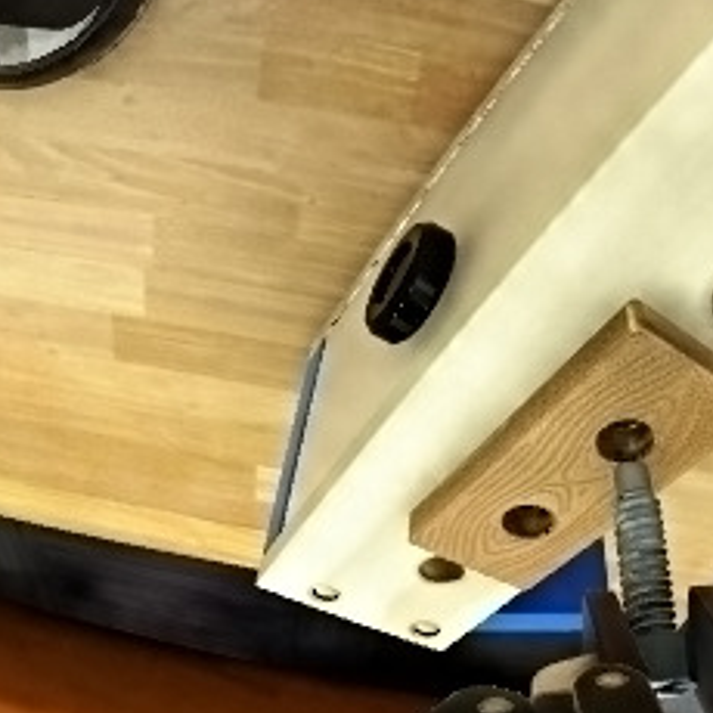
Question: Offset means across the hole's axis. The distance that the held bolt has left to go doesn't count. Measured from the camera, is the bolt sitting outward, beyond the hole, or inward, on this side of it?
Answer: Outward
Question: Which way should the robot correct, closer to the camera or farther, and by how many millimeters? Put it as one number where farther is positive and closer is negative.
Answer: -6.7 mm
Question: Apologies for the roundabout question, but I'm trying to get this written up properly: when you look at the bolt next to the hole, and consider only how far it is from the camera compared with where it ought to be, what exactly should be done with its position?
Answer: Move it closer to the camera
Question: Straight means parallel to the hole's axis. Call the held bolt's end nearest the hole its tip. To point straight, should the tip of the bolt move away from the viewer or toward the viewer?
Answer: away
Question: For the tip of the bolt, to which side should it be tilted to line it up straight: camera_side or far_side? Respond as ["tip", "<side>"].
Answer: ["tip", "far_side"]
